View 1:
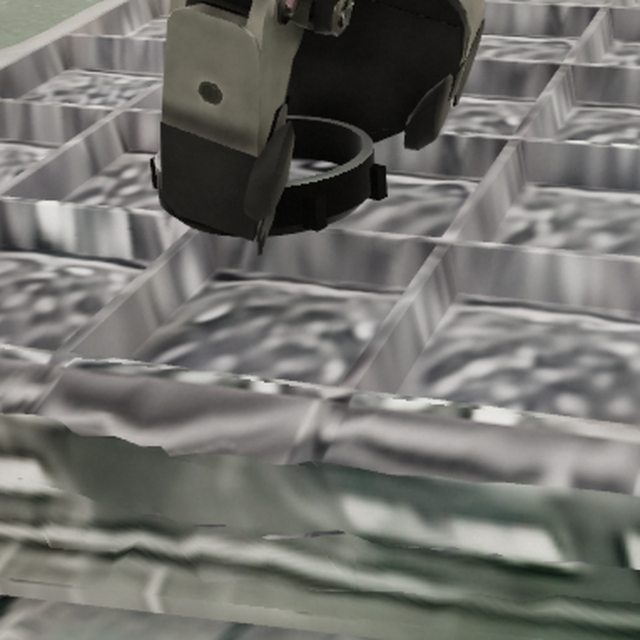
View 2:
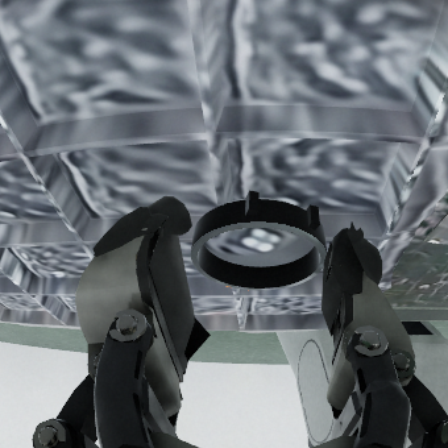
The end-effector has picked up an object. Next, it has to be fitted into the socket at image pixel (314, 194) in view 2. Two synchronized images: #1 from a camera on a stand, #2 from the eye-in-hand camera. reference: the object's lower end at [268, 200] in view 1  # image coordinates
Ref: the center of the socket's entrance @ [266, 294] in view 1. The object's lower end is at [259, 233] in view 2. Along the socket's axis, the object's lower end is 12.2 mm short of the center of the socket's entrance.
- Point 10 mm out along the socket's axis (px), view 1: [263, 250]
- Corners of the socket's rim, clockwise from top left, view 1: [68, 353], [210, 221], [438, 243], [338, 387]
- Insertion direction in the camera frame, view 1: [0.03, 0.93, 0.38]
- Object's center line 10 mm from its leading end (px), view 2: [258, 257]
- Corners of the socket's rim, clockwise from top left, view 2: [216, 139], [421, 143], [381, 236], [230, 237]
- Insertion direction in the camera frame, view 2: [-0.01, -0.87, 0.50]
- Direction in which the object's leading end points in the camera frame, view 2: [0.01, -0.88, 0.48]
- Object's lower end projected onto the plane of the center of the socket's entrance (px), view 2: [259, 206]
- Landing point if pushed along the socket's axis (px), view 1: [272, 252]
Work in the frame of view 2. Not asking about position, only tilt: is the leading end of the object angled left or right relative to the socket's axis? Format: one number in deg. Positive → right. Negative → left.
0.9
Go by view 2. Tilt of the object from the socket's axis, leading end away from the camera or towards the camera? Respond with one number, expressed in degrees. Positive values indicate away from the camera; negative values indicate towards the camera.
-0.7
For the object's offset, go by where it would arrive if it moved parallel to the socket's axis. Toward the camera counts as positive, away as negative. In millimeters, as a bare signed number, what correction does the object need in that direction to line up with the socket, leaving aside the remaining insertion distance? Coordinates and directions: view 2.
5
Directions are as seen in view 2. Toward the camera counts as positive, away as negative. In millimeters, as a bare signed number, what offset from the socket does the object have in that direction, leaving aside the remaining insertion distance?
-5
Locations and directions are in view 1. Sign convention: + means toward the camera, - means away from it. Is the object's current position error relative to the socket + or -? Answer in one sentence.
The error is -.
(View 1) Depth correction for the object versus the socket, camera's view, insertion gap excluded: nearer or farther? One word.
nearer
